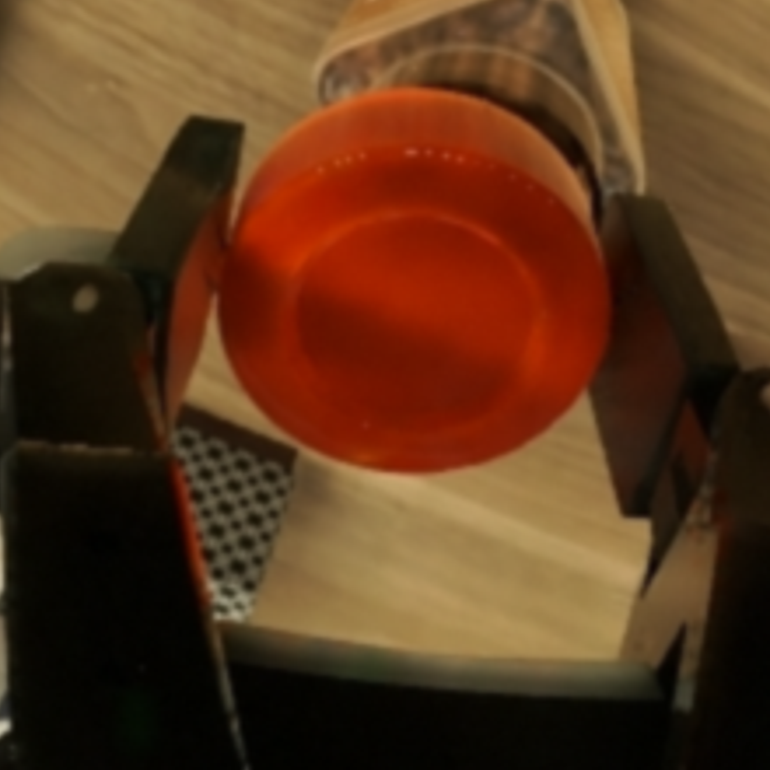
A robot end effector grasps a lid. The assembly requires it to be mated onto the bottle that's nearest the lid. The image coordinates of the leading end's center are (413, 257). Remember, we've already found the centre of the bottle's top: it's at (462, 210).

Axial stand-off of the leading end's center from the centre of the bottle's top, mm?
12.6 mm
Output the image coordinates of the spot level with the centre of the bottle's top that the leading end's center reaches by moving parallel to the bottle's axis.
(427, 207)
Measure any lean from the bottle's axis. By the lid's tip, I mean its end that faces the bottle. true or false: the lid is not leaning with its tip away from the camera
false
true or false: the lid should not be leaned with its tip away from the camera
true
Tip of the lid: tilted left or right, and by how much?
Left by 8°
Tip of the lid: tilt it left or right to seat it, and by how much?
Right by 8°
